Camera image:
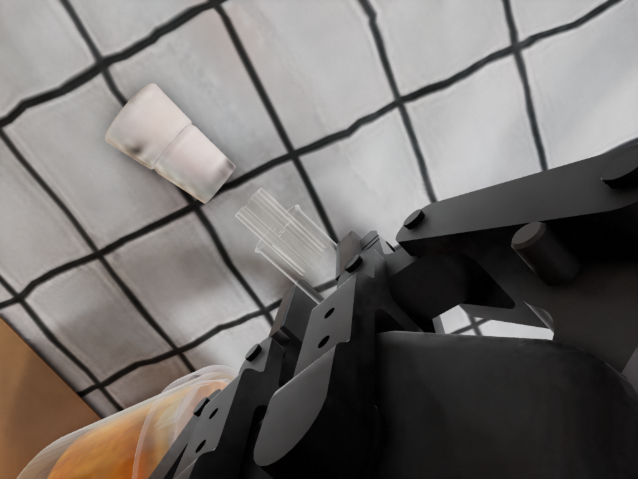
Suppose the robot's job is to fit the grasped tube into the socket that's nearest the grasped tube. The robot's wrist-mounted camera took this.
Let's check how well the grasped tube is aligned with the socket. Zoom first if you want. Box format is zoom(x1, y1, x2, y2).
zoom(170, 120, 390, 340)
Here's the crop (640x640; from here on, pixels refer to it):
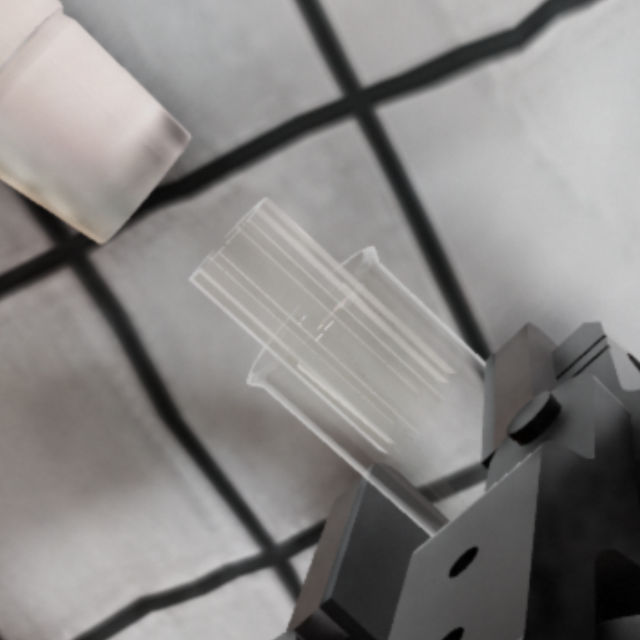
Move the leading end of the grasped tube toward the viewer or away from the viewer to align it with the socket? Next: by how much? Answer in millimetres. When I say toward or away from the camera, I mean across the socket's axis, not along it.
Unclear from this view: probably between 6.0 mm toward and 9.0 mm away. A closer look or another angle would help.
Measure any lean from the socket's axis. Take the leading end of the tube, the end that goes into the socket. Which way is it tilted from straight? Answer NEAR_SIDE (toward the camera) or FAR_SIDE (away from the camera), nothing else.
FAR_SIDE
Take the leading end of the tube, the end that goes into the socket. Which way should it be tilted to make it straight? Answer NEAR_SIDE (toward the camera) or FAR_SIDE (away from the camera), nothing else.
NEAR_SIDE
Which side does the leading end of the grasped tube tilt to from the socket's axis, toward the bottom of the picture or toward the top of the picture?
up
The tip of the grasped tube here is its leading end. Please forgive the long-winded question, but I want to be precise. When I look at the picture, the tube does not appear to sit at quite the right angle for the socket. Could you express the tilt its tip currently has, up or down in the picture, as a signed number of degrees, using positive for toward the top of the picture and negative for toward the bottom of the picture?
+3°
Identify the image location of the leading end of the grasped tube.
(227, 238)
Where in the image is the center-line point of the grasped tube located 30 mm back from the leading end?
(421, 415)
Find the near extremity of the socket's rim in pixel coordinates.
(149, 193)
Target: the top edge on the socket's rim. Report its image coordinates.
(188, 142)
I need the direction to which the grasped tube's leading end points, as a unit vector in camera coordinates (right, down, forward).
[-0.71, -0.66, -0.23]
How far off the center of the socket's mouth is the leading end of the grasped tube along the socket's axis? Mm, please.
10.0 mm
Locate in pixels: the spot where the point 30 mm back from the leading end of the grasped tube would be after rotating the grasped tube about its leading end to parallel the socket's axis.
(427, 401)
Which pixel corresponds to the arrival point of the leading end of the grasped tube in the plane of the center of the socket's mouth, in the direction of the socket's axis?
(154, 179)
